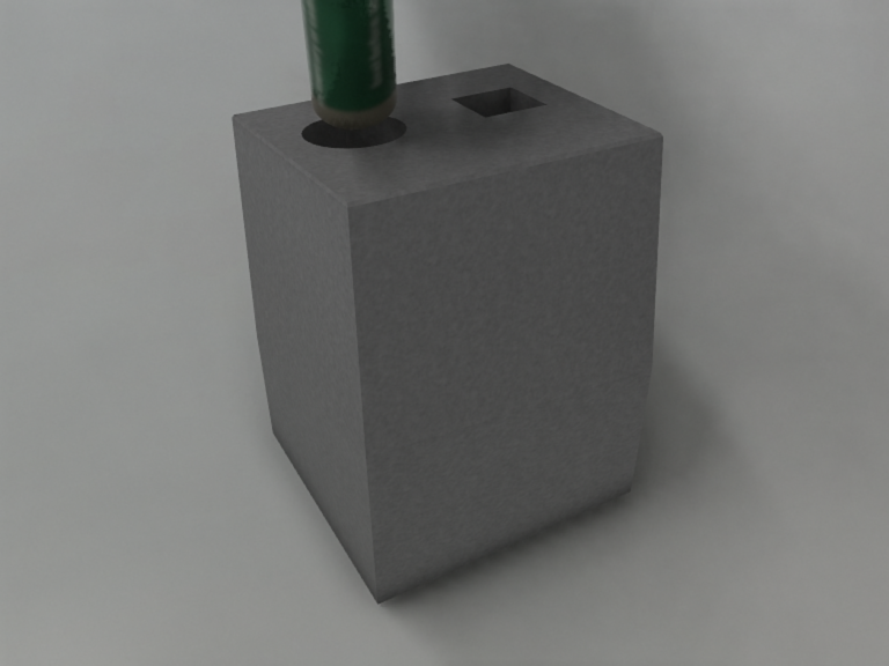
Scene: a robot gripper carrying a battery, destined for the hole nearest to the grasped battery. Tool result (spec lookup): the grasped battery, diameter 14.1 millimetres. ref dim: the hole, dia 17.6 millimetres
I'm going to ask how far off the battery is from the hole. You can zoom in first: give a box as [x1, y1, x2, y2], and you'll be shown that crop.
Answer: [210, 0, 460, 250]
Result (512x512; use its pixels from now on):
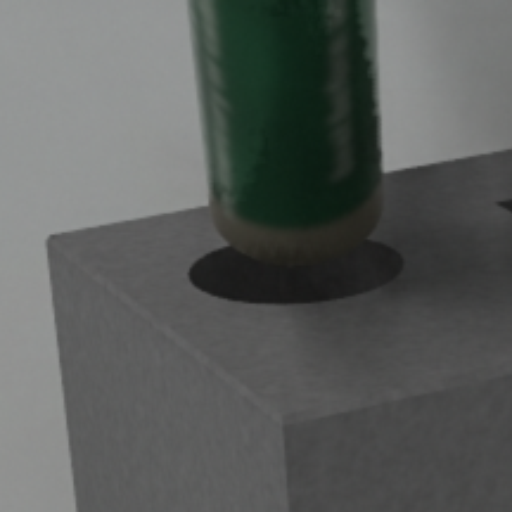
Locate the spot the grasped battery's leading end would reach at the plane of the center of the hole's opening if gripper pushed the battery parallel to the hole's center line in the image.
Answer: (301, 268)
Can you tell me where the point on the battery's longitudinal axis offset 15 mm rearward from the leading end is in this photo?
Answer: (287, 69)
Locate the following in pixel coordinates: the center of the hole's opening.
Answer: (296, 267)
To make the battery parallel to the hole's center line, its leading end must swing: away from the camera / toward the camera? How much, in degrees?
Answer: toward, 28.3°
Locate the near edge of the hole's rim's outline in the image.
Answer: (298, 304)
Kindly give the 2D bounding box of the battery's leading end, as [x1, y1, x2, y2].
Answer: [209, 146, 384, 273]
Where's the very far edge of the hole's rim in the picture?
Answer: (294, 234)
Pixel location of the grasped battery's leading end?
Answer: (297, 208)
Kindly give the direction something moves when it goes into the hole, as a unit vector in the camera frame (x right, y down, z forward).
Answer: [0.03, 0.88, 0.47]
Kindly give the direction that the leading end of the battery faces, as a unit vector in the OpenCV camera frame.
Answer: [-0.01, 0.56, 0.83]
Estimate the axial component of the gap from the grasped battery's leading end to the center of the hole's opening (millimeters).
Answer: 5.0 mm
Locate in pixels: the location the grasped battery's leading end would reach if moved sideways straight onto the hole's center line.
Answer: (292, 208)
